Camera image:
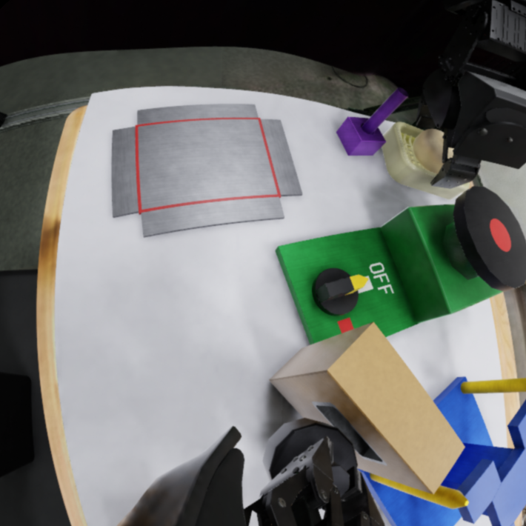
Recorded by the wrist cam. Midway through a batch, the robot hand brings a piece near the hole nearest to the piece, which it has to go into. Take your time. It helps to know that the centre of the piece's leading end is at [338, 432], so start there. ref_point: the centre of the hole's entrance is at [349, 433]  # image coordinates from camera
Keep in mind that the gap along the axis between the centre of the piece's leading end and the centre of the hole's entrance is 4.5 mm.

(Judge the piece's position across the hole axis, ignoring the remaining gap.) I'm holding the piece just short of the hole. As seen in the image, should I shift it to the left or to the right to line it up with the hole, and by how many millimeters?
To the right, 6 mm
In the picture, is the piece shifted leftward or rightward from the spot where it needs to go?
It's shifted leftward.
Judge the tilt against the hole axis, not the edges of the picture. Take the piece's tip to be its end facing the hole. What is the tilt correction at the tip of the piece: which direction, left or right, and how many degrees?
Left, 2°
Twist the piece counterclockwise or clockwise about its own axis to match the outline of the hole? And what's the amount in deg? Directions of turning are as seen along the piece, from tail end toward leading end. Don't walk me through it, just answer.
clockwise, 2°
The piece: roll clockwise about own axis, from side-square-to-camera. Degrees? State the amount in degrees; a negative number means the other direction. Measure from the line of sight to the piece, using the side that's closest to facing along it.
22
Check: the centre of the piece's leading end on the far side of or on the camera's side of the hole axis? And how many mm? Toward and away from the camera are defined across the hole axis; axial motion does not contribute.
Unclear from this view: probably between 8 mm to the camera's side and 4 mm to the far side. A closer look or another angle would help.
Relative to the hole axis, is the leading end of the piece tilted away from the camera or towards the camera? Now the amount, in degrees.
towards, 6°
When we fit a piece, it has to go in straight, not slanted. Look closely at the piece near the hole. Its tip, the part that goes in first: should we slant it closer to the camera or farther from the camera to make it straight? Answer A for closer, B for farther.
B
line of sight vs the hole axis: 75°
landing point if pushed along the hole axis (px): [342, 428]
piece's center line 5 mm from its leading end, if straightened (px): [333, 438]
